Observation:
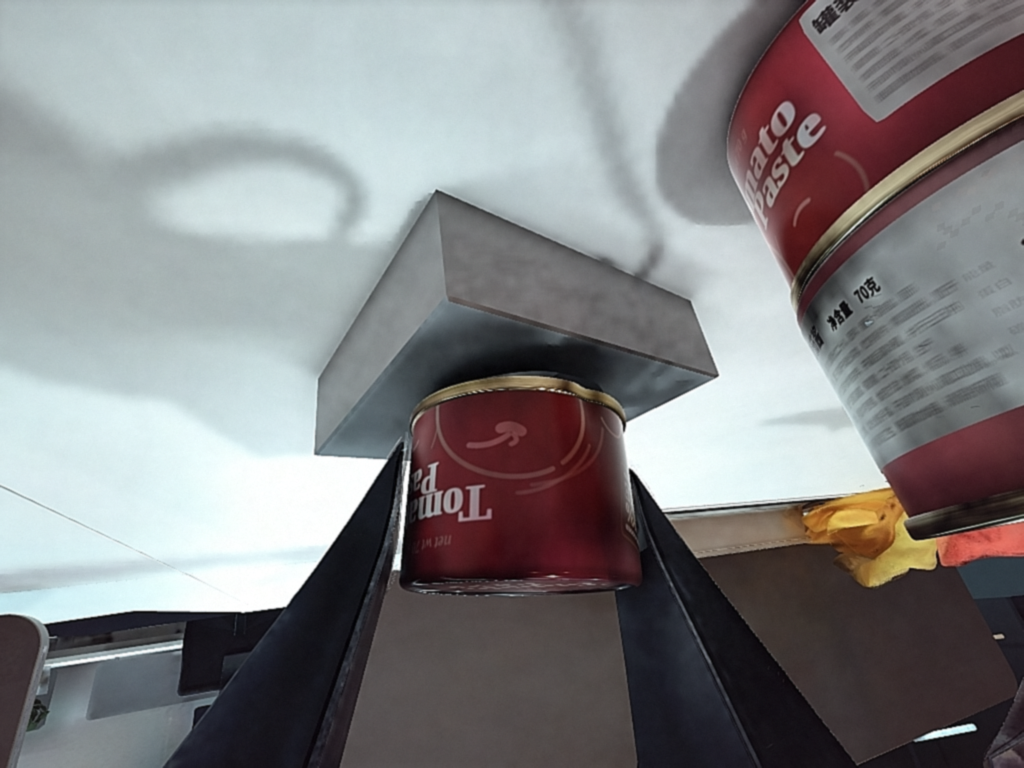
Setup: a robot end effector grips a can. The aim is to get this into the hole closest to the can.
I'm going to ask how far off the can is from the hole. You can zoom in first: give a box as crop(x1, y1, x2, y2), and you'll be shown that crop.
crop(270, 180, 740, 650)
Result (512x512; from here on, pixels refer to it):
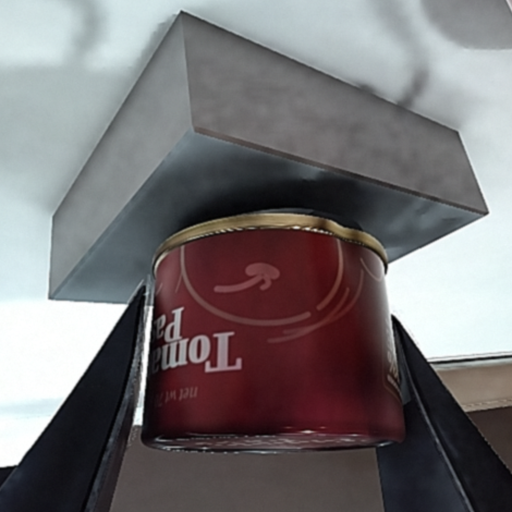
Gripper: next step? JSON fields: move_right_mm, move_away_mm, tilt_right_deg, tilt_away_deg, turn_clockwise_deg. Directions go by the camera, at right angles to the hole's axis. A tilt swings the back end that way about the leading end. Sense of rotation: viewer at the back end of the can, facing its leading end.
{"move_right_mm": -1.0, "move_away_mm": 16.0, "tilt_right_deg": 7, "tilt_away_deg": 2, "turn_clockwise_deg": 0}
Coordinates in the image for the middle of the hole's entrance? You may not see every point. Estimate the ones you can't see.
(264,256)
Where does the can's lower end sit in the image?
(269,266)
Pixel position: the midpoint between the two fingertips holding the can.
(274,308)
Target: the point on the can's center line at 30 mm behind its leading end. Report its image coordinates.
(272,400)
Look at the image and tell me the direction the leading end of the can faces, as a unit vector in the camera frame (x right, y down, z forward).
[-0.01, -0.88, 0.47]
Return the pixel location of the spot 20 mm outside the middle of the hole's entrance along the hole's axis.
(275,328)
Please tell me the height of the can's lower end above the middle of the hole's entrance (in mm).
9 mm
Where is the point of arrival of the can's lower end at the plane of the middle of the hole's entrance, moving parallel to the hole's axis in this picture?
(264,232)
